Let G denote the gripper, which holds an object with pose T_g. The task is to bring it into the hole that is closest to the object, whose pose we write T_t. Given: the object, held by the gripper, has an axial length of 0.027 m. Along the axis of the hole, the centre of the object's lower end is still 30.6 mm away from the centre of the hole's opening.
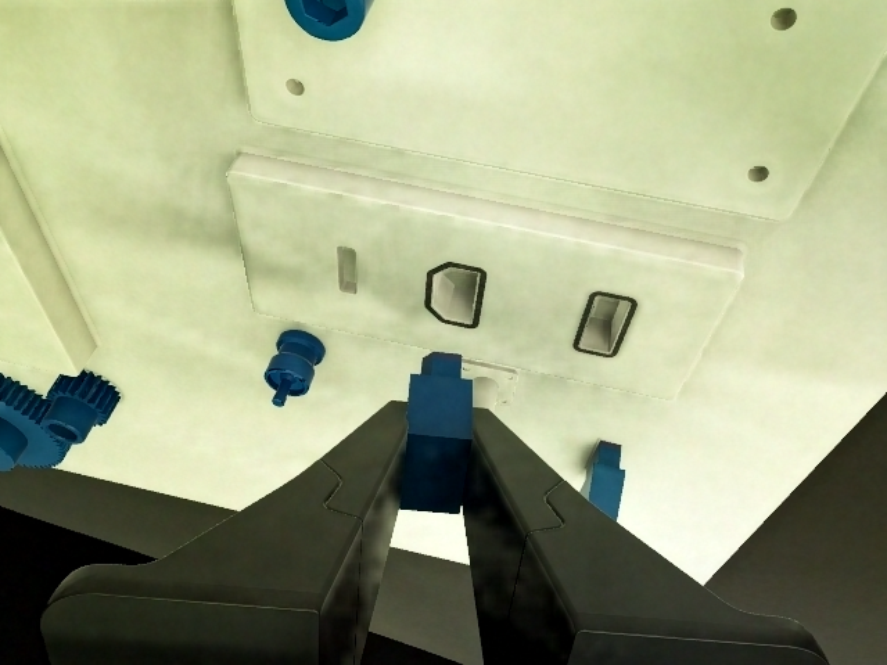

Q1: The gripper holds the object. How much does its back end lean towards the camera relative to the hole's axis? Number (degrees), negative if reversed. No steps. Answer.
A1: 15

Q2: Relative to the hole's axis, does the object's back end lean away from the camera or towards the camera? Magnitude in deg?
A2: Towards, 15°

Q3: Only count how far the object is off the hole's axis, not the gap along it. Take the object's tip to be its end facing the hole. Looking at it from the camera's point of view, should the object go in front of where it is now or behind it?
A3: behind

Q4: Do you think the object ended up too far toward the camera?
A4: Yes

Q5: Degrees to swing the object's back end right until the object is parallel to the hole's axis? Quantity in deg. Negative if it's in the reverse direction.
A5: -8

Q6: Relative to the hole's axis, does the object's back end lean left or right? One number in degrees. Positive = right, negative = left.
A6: 8

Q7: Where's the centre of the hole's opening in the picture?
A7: [454, 295]

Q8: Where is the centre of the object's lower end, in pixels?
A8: [438, 382]

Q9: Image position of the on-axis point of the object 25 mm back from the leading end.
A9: [434, 470]

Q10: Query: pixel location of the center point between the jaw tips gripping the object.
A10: [442, 419]

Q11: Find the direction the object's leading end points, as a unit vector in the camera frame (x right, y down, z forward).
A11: [0.03, -0.61, 0.79]

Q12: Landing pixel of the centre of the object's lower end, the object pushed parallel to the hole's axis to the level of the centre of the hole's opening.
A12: [465, 280]
